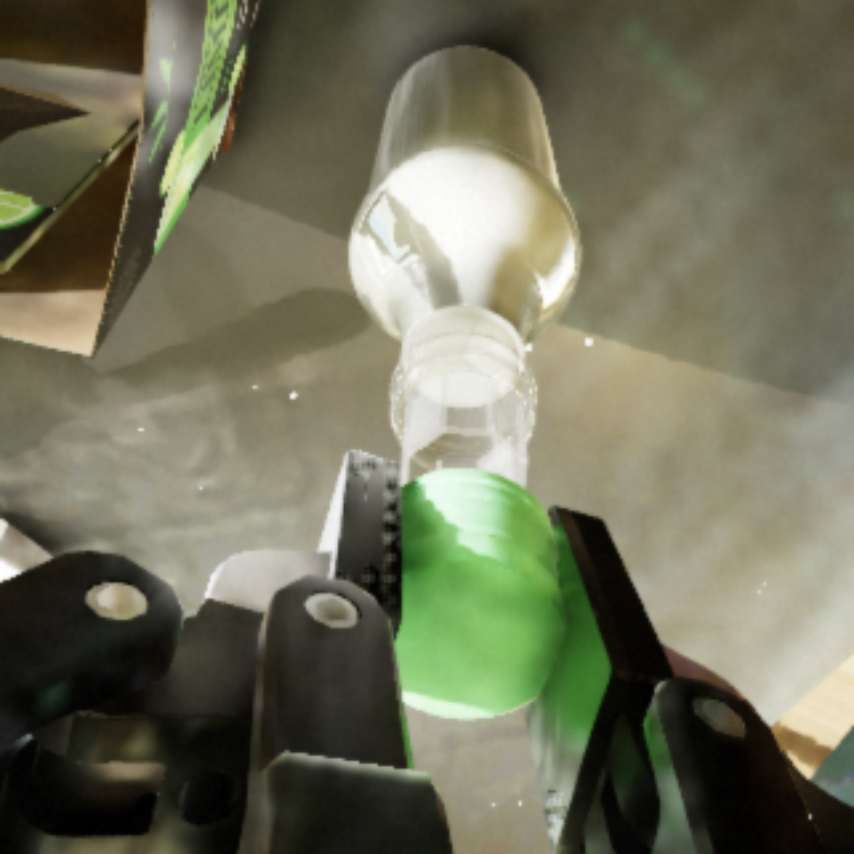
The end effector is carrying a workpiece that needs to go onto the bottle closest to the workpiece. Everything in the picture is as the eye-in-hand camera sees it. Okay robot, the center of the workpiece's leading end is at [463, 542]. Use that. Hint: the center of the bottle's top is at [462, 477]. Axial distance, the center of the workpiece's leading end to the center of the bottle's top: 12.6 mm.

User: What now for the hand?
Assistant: Swing the workpiece's tail end 5° away from the camera, pivoting on its leading end. Then push it straight on.
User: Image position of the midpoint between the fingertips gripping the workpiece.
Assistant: [456, 547]
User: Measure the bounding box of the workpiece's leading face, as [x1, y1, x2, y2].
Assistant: [373, 466, 554, 614]
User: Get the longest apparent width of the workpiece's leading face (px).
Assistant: 182 px
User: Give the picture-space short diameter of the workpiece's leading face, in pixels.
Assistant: 147 px
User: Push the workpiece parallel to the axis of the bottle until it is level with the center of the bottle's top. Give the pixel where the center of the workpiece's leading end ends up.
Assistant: [463, 478]
